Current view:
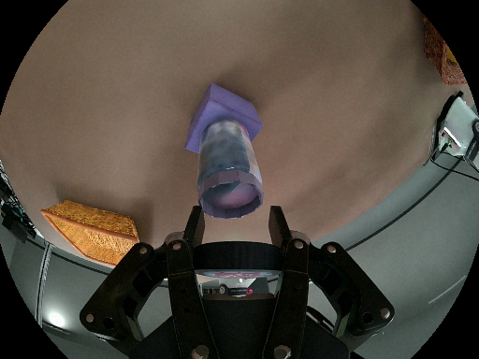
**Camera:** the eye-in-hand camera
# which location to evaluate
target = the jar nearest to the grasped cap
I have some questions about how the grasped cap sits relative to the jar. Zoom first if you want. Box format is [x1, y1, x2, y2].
[160, 150, 320, 310]
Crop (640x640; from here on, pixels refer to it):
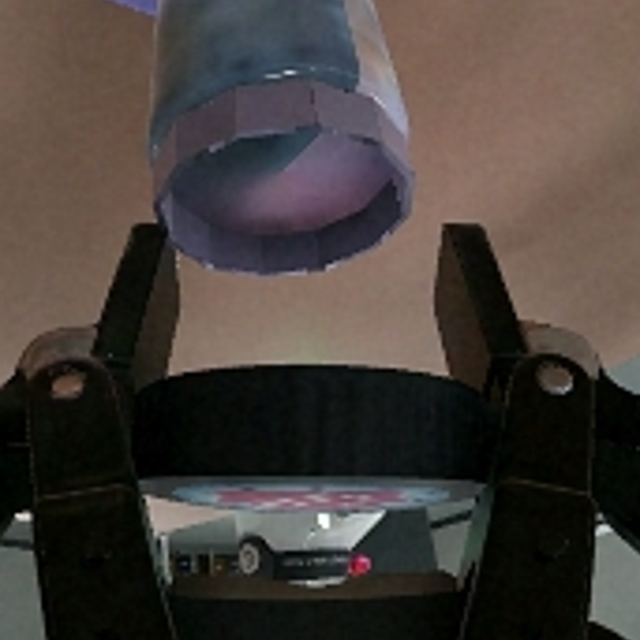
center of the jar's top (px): x=286, y=212
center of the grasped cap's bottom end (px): x=310, y=412
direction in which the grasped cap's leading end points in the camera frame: [0.00, -0.79, 0.61]
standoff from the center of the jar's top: 35.4 mm
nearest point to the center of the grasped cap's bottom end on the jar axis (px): x=310, y=407
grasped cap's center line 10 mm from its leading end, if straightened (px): x=318, y=475
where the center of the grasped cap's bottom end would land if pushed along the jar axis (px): x=287, y=220
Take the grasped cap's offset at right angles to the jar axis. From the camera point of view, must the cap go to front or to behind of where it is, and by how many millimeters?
To front, 2.5 mm
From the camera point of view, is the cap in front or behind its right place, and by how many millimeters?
Behind, 2.5 mm
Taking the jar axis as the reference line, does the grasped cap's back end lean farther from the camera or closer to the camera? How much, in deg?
4.3° farther
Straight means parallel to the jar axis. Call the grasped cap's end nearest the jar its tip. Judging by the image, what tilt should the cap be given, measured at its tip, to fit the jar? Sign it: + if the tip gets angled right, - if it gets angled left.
-7.3°
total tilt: 8.5°
